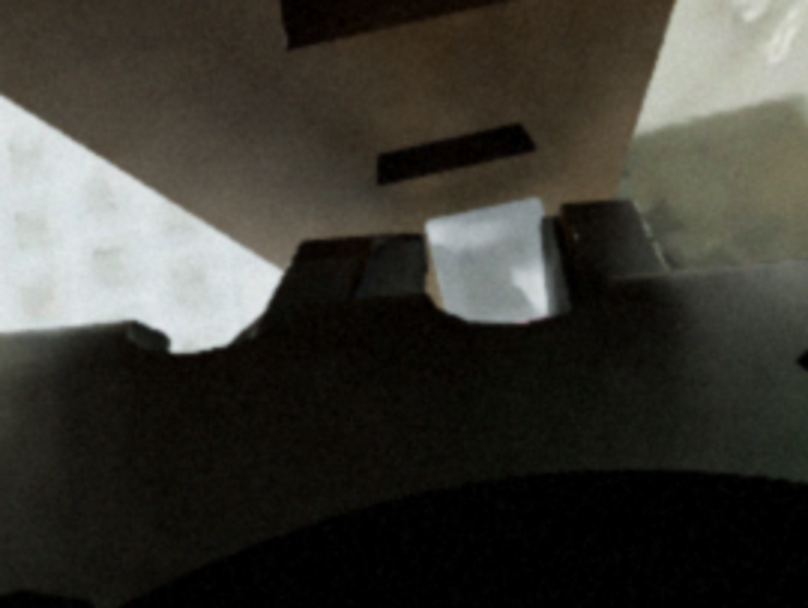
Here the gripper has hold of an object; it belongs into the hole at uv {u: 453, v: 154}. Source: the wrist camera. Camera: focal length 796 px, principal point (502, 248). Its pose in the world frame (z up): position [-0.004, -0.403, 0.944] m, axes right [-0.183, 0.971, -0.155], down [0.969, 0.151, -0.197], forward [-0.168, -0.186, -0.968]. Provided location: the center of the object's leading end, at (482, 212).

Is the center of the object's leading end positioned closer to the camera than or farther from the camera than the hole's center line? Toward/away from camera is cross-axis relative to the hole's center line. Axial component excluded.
Farther
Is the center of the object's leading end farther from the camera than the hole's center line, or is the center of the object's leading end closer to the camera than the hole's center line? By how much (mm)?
13.3 mm farther
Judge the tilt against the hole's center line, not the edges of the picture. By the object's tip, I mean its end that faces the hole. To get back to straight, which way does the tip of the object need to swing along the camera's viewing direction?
Away from the camera
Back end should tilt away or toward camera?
toward
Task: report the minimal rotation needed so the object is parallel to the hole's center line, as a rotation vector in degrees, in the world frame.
[10, -23, 3]
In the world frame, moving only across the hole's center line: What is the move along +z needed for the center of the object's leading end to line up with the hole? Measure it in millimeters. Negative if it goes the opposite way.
13.5
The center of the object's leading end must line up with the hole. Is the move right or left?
Left
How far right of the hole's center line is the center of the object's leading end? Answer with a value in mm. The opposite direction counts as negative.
1.9
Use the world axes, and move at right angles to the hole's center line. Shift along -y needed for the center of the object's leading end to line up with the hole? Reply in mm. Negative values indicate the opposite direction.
0.1
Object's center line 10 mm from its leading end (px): (498, 283)
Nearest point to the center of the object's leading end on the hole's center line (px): (460, 184)
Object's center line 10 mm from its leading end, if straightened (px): (498, 284)
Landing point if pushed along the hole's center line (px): (476, 185)
